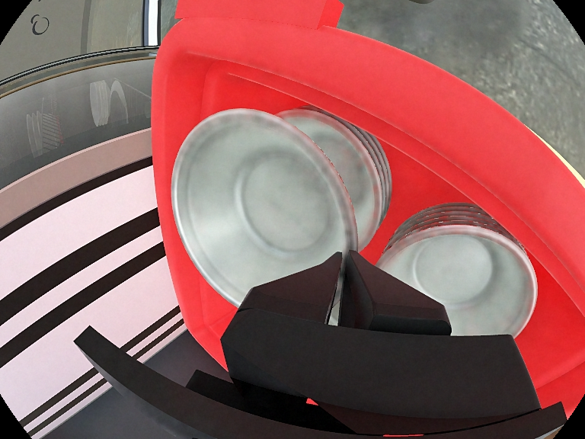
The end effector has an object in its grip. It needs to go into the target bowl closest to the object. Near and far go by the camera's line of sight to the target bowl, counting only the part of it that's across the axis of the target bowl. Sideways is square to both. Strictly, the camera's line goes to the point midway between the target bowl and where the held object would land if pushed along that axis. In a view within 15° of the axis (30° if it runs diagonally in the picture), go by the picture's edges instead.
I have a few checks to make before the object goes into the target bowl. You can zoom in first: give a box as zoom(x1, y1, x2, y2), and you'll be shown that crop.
zoom(190, 60, 480, 350)
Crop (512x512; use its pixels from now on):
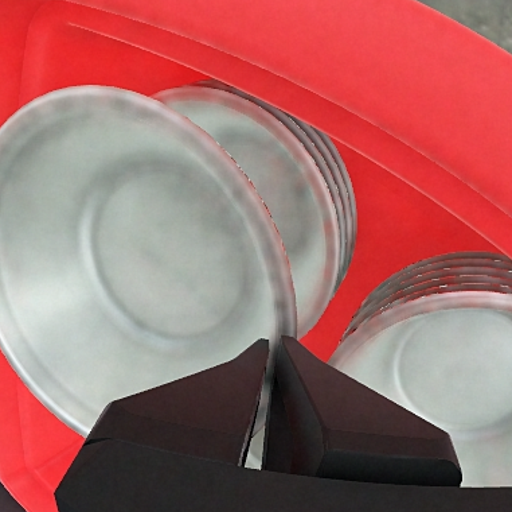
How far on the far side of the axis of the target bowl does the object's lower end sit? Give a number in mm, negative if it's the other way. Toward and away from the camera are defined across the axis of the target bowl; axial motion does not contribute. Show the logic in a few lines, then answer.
Leading end at [164, 256], target bowl at [196, 236]
Gap along the axis ≈ 27.6 mm
Pushed straight in, it lands at [197, 236]
Its miss has a component of 1.6 px to the near side
Scale that way ≈ 1.51 px/mm
Offset = 1.6 / 1.51 = 1.1 mm
Final answer: -1.1
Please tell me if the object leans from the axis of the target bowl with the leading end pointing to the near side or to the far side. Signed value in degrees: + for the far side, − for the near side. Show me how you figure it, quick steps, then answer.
If it were straight, the object would be seen about 45° from end-on
It's seen about 36° from end-on
Its tail end leans 45 - 36 = 9° to the near side, so its leading end points to the far side
Final answer: 9
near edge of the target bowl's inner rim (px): [303, 171]
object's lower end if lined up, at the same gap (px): [163, 257]
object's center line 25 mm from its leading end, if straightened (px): [128, 279]
